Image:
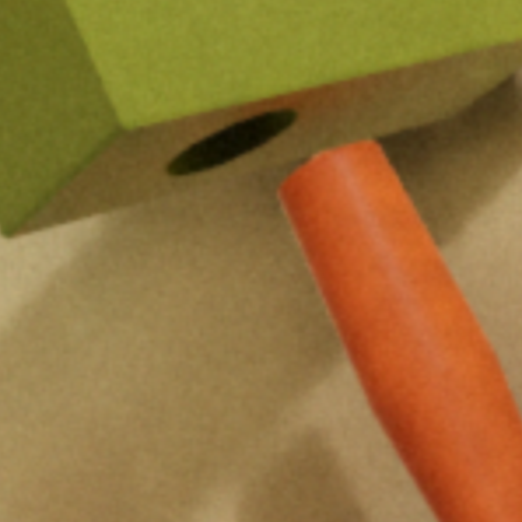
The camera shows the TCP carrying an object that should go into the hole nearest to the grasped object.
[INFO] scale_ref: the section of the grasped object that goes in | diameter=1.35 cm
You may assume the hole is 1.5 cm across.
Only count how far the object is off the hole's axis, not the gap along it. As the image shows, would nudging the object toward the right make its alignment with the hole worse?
Yes
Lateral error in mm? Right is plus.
7.9 mm
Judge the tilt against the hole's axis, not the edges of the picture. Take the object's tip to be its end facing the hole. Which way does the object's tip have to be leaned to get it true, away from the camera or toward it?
Toward
